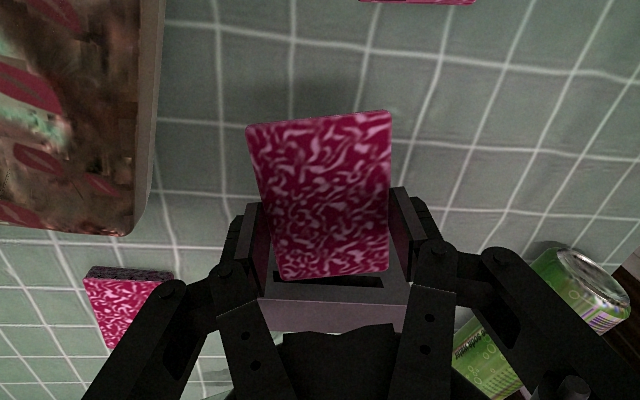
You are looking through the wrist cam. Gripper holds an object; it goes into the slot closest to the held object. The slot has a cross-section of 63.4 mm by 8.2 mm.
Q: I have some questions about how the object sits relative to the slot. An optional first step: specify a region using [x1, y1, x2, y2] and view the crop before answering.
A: [230, 60, 510, 340]
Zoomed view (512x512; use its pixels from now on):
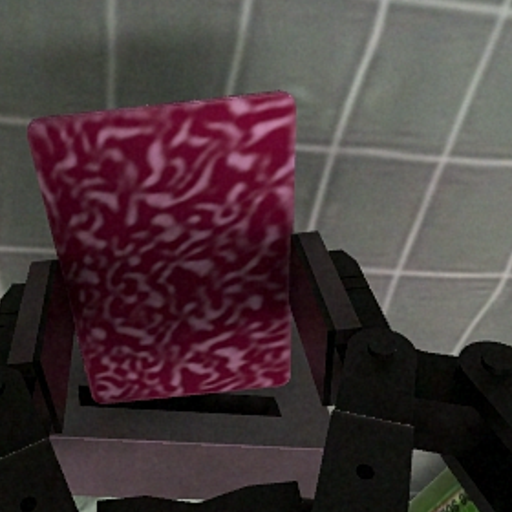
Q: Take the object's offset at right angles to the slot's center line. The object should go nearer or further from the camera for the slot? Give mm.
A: Further, 6 mm.
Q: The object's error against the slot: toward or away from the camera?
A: Toward
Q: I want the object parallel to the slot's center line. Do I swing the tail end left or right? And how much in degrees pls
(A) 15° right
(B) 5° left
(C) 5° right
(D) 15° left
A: A
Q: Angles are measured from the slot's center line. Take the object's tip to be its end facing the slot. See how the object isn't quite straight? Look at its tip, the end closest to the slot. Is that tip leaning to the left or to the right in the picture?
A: Right
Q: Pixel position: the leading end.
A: [189, 394]
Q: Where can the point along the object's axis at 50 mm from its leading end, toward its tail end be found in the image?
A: [174, 255]
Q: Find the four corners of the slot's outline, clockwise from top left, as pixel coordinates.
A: [78, 385], [276, 396], [281, 417], [77, 405]
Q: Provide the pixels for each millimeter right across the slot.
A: 3.2
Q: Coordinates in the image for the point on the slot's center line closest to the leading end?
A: [186, 378]
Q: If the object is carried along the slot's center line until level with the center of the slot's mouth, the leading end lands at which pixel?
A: [183, 417]
